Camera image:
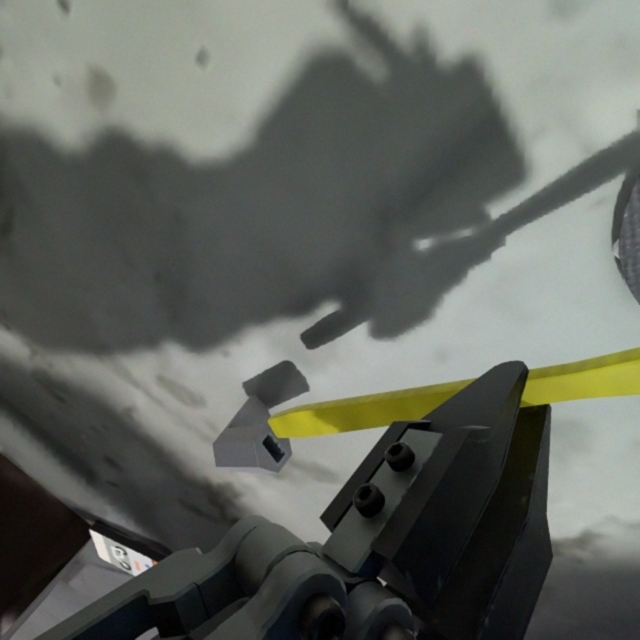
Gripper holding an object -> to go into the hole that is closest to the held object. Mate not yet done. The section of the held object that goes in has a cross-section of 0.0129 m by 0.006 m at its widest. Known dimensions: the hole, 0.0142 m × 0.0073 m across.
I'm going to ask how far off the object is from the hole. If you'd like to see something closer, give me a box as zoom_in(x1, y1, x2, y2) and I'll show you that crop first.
zoom_in(200, 350, 350, 500)
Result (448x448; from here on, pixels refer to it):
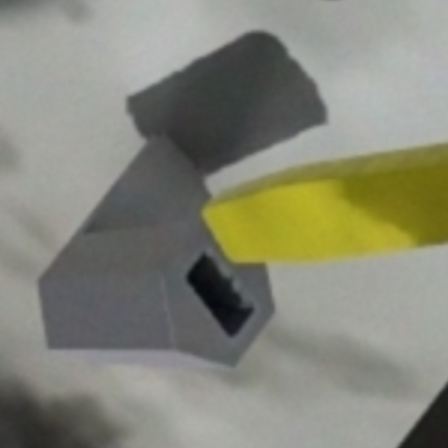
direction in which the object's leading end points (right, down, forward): [-0.67, 0.28, 0.69]
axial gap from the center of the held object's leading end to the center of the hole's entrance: 0.0167 m
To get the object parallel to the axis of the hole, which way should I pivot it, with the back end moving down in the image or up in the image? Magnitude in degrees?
1 degree down
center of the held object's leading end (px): (225, 225)
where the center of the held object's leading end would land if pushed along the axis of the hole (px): (164, 232)
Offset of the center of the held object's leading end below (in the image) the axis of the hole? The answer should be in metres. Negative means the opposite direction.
-0.0102
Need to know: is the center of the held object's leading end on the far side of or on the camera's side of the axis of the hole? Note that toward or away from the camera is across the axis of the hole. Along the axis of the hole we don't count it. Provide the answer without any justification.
camera's side
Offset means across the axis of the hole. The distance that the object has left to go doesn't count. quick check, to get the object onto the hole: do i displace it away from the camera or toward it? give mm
away from the camera, 10.8 mm
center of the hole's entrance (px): (220, 292)
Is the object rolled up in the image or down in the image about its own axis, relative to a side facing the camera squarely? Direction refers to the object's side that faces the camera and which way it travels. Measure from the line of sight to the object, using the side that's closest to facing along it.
down
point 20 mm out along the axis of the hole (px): (297, 288)
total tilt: 1 degree
